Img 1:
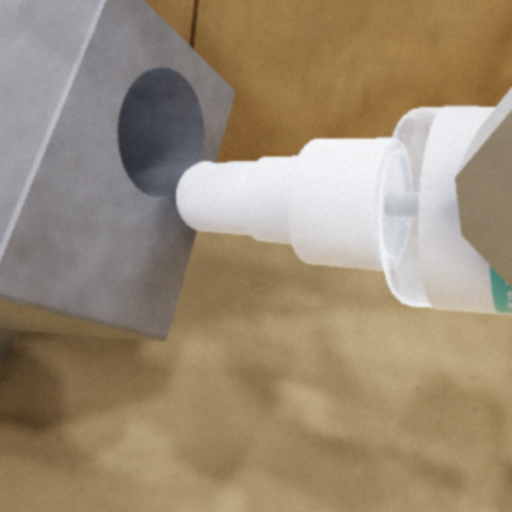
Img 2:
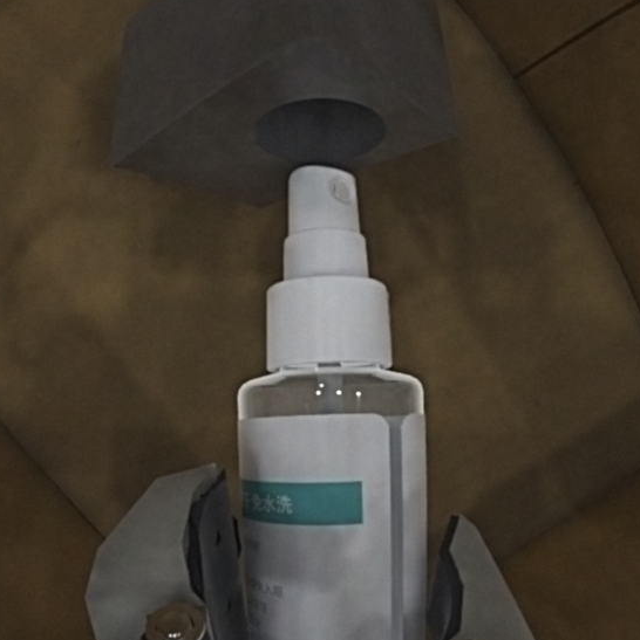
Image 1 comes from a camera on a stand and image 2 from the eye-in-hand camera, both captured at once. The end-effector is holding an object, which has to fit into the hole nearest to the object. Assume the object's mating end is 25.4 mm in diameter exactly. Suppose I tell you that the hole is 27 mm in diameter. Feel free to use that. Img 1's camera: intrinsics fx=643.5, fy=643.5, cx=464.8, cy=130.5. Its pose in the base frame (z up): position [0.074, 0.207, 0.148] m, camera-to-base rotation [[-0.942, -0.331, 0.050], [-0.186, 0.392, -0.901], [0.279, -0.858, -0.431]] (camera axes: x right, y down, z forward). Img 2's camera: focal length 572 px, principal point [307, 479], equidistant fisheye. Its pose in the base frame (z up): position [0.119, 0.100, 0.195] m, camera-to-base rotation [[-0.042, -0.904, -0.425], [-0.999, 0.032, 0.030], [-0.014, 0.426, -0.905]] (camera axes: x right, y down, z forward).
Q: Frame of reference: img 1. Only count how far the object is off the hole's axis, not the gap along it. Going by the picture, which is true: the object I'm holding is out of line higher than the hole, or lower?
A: lower

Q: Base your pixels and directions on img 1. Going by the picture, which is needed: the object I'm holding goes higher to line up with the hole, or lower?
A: higher

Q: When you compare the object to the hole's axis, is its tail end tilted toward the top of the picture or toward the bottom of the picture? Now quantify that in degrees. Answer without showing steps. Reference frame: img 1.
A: Down, 1 degree

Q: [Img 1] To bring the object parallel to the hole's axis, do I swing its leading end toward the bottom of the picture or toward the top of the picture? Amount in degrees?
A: Down, 1 degree

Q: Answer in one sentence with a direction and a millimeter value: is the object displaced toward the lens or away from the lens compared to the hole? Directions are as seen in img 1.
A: It is displaced 7 mm away from the lens.

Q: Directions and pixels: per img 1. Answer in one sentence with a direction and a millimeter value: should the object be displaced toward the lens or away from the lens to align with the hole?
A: It should be displaced 7 mm toward the lens.

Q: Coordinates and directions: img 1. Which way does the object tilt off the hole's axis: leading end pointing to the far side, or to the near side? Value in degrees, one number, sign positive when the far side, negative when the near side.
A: 0
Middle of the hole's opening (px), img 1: [165, 132]
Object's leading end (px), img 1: [196, 195]
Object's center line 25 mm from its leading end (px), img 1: [304, 200]
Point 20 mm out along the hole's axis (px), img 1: [253, 133]
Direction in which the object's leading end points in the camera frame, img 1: [-0.98, -0.02, 0.20]
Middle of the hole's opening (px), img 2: [319, 133]
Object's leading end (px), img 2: [321, 176]
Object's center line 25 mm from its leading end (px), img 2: [326, 279]
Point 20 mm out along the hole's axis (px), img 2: [323, 219]
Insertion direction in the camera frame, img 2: [-0.03, -1.00, -0.07]
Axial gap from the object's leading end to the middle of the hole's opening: 3 mm
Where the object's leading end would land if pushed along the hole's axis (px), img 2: [321, 165]
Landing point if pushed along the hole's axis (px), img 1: [183, 195]
